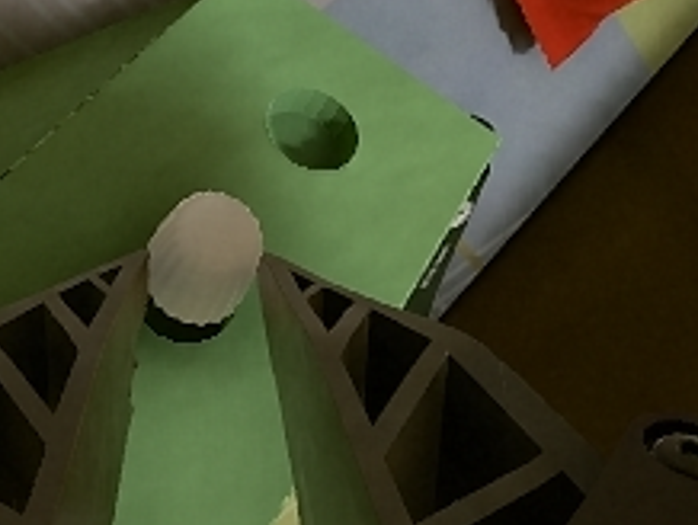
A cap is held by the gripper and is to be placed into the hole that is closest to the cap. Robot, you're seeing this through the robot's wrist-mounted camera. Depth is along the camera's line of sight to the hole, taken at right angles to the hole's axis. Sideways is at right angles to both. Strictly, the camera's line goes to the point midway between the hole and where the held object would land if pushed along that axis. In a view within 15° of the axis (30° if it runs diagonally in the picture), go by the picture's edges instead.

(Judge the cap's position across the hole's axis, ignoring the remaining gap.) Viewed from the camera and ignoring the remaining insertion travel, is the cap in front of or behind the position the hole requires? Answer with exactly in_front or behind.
in_front
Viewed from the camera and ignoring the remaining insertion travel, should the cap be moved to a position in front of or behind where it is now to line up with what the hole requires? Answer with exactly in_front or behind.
behind
